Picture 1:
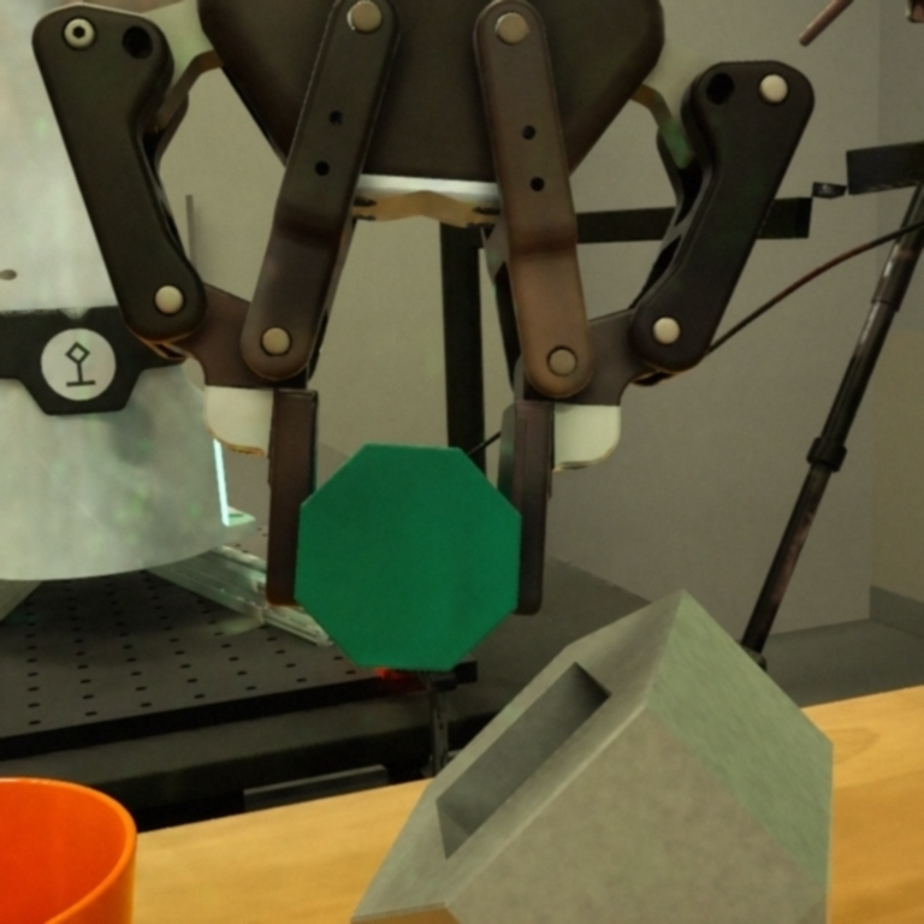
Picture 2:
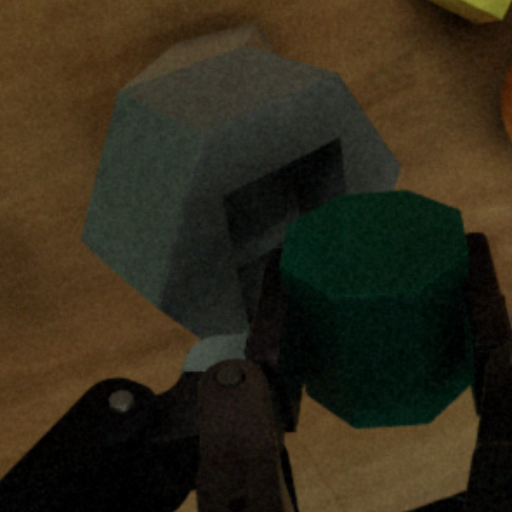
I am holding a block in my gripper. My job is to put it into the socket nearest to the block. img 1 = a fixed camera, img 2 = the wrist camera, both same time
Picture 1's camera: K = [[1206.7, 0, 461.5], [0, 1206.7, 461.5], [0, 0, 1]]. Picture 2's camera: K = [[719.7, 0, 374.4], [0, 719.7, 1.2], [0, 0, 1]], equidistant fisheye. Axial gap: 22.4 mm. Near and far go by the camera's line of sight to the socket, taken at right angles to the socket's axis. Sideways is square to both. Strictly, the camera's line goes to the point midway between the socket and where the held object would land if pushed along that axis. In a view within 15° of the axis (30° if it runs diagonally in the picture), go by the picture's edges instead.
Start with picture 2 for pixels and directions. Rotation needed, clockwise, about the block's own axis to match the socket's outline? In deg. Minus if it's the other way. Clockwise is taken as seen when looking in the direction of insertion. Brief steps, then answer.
Across its leading end, its midline runs from (294, 295) to (353, 257)
Matched to the socket, that would run from (294, 294) to (353, 258)
So it's rolled about 1° anticlockwise
=> +1

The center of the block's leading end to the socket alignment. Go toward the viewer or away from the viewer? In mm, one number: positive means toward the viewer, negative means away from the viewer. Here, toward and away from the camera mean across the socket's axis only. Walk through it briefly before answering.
Picture 2: leading end at (324, 276), socket at (294, 231)
Picture 1: leading end at (472, 626), socket at (516, 751)
Let g be the gap along the axis, d the offset away from picture 2's camera, and s the offset downward in picture 2
s ≈ 6.3 mm
In picture 2 it looks 11.0 mm out along the axis: 0.74 g + 0.67 d - 0.01 s = 11.0
In picture 1 it looks 21.2 mm out along the axis: 0.97 g + 0.18 d + 0.14 s = 21.2
Solving: g = 22.5 mm, d = -8.3 mm
=> -8.3

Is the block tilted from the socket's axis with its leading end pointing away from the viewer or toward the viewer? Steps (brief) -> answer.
Leading end at (324, 276)
30 mm back along its center line: (422, 328)
If it were straight, that would be at (424, 328)
The difference has a component of 2.0 px toward the viewer
At about 2.37 px/mm, that's 2.0 / 2.37 = 0.8 mm
Its rear end leans asin(0.8 / 30) = 2° that way, so its leading end points away from the viewer
=> Away

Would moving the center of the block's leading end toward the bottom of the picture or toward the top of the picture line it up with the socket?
Up
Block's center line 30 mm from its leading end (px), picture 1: (361, 506)
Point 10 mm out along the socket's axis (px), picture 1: (479, 712)
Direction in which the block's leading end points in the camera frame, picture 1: [0.68, 0.74, 0.04]
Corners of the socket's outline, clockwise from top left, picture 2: (221, 196), (340, 136), (353, 257), (248, 324)
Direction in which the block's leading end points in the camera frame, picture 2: [-0.71, -0.12, 0.69]
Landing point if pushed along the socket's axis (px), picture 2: (263, 241)
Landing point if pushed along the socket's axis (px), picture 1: (557, 714)

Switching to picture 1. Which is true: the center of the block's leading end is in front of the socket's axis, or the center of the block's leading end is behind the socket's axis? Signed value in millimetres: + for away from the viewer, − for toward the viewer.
-2.6
